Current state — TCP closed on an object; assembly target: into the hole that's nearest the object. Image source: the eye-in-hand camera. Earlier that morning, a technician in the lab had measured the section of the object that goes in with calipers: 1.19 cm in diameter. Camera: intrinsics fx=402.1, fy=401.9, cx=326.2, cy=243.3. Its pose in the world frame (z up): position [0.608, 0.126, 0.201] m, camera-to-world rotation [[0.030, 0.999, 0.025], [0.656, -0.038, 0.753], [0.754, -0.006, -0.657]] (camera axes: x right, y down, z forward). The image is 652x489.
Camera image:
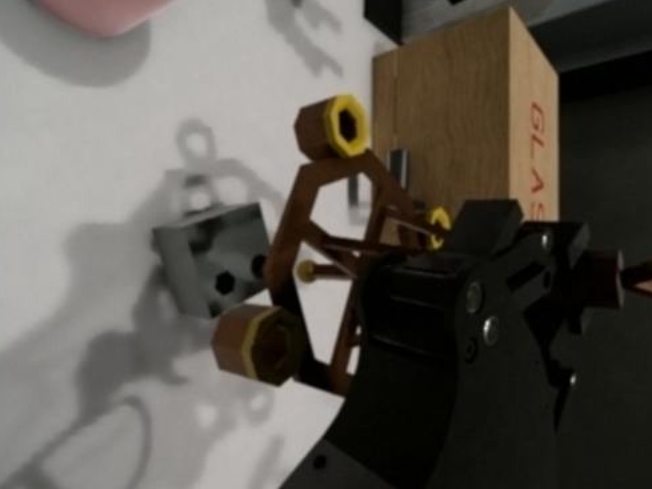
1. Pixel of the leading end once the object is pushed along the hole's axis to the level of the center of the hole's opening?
(264, 269)

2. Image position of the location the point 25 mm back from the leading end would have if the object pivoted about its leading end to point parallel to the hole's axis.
(337, 273)

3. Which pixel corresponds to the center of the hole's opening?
(260, 266)

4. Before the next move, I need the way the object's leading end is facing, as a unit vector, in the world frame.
[0.02, -0.01, -1.00]

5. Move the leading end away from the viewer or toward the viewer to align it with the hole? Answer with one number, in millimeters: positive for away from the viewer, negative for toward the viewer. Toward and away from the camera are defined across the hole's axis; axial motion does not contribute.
-3

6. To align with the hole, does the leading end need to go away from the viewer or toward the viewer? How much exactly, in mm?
3 mm toward

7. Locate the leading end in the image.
(299, 271)

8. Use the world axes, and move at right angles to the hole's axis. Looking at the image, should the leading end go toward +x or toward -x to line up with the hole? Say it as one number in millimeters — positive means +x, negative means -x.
-2

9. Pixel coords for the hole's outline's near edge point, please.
(250, 265)

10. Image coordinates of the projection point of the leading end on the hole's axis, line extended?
(295, 268)

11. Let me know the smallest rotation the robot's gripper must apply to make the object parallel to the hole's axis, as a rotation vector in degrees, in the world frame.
[1, 1, 0]

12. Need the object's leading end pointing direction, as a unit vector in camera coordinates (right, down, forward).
[-0.76, 0.03, 0.65]

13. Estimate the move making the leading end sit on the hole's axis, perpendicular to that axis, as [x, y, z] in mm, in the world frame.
[-1.9, -3.0, 0.0]

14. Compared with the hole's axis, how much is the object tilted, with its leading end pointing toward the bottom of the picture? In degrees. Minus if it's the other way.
1

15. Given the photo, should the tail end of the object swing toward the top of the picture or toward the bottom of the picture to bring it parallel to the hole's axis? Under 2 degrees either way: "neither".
neither
